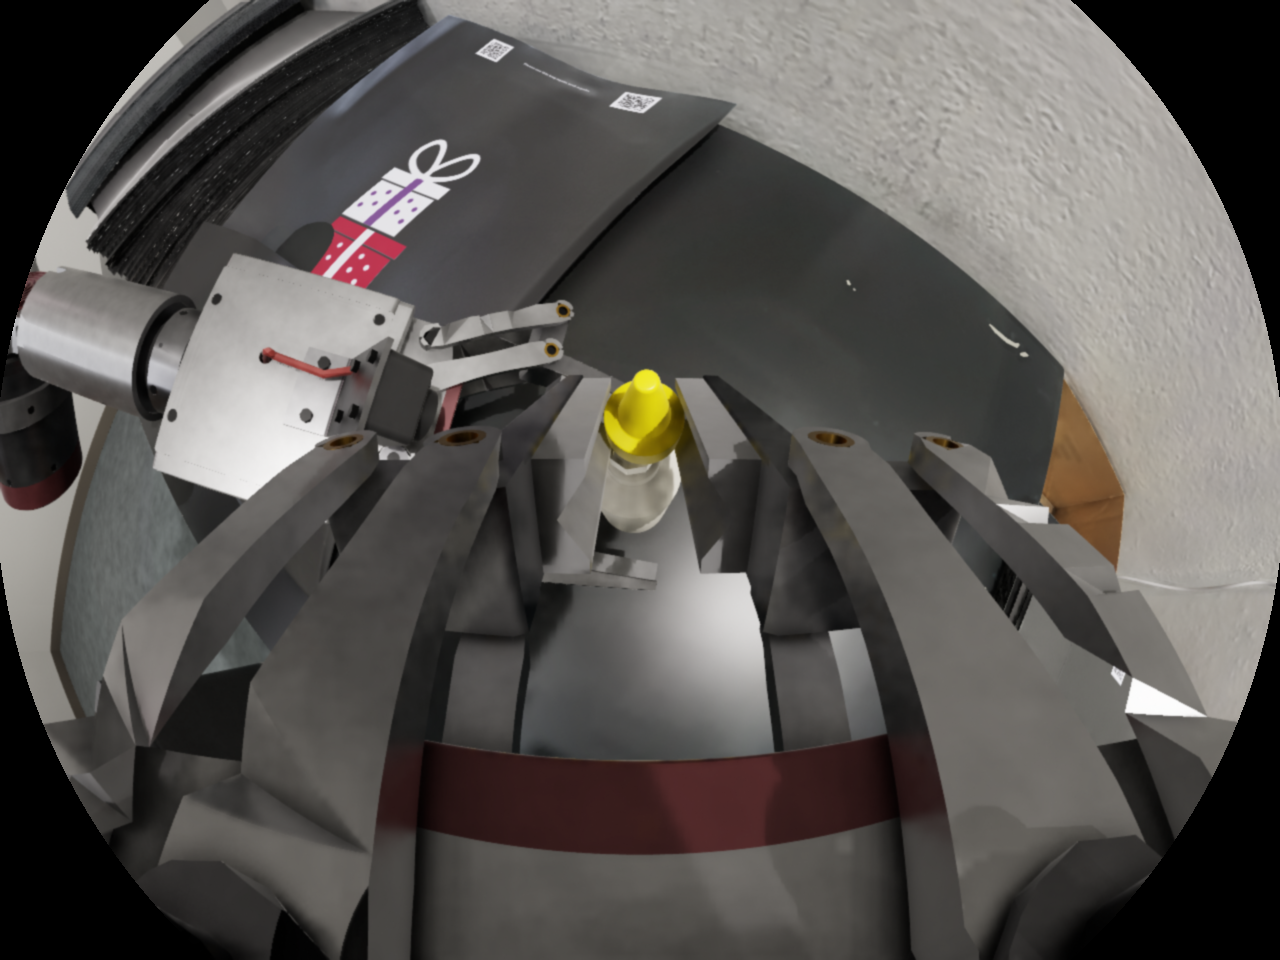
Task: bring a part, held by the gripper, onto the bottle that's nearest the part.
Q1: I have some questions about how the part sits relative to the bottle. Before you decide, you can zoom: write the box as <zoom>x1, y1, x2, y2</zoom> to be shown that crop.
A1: <zoom>590, 370, 760, 540</zoom>
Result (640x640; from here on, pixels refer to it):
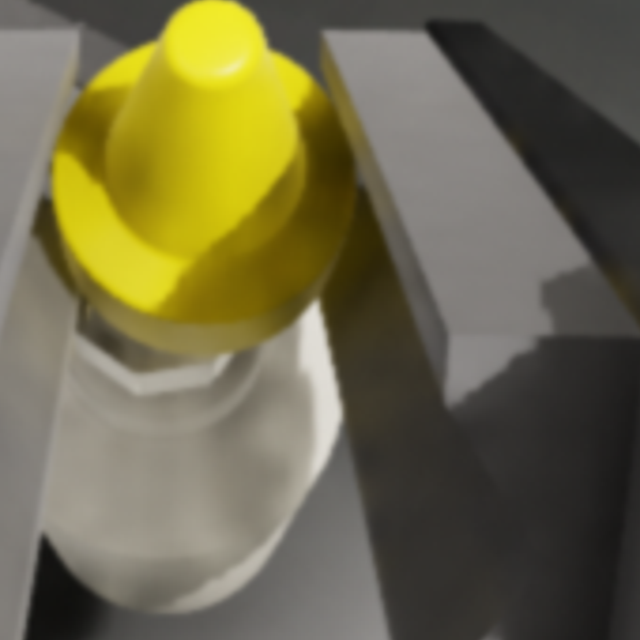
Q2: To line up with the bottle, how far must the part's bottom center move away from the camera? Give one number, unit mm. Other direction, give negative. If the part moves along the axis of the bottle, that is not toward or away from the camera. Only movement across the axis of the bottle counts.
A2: -1.9
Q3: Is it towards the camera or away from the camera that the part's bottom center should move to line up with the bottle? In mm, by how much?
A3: towards, 1.9 mm
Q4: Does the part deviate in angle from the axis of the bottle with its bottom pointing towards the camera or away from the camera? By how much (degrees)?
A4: 0 degrees
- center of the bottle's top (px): (159, 276)
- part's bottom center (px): (201, 221)
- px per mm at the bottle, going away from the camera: 12.7
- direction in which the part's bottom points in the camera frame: [-0.01, 0.17, 0.99]
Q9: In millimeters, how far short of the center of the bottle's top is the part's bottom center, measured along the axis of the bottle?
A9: Can't tell exactly when looking along the axis: about 6 to 20 mm. A side view would help.
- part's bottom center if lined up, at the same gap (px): (159, 245)
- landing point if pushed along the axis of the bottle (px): (198, 253)
